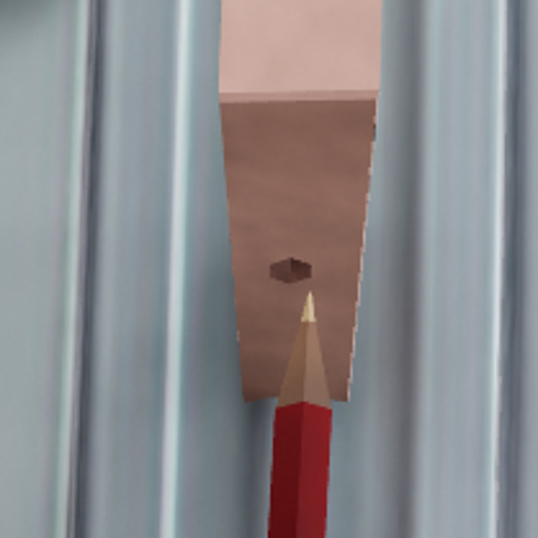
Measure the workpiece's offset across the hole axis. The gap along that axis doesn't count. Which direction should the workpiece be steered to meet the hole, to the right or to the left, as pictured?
It should be steered to the left.
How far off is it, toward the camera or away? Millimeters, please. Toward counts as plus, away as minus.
+16.6 mm
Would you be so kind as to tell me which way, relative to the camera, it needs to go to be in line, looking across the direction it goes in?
Away from the camera
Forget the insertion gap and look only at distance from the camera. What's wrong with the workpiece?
Too close to the camera.
